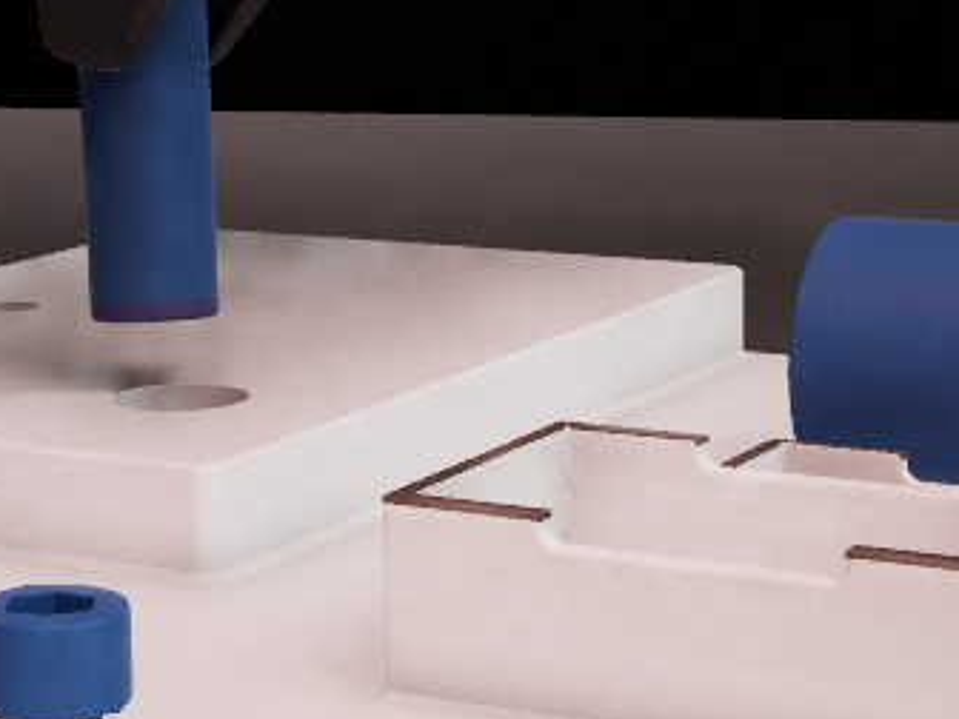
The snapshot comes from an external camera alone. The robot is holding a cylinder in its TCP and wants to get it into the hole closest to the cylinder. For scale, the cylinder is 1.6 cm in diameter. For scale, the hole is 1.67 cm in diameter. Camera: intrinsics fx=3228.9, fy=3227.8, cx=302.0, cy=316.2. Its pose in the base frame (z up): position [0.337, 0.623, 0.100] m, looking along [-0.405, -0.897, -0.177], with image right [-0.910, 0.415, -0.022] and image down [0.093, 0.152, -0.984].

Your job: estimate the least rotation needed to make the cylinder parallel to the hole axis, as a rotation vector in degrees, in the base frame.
[-6, 2, 0]
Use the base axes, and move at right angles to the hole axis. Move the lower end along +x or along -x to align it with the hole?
-x
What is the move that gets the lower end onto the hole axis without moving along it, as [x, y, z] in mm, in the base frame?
[-0.8, 5.5, 0.0]
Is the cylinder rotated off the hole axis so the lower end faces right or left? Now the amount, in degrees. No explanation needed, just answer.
1° right
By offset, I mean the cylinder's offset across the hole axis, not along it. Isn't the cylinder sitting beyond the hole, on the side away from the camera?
Yes
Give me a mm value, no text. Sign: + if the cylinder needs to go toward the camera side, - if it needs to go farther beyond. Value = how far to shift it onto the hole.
5
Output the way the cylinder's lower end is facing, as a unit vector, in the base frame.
[0.03, 0.11, -0.99]
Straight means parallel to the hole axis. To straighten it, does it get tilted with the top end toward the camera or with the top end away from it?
Top toward
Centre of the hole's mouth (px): [180, 396]
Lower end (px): [155, 318]
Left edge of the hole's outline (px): [111, 398]
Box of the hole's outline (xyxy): [112, 383, 248, 410]
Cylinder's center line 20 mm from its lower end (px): [147, 157]
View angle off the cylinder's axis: 86°
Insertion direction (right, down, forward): [0.02, 0.98, 0.18]
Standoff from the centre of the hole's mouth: 9 mm
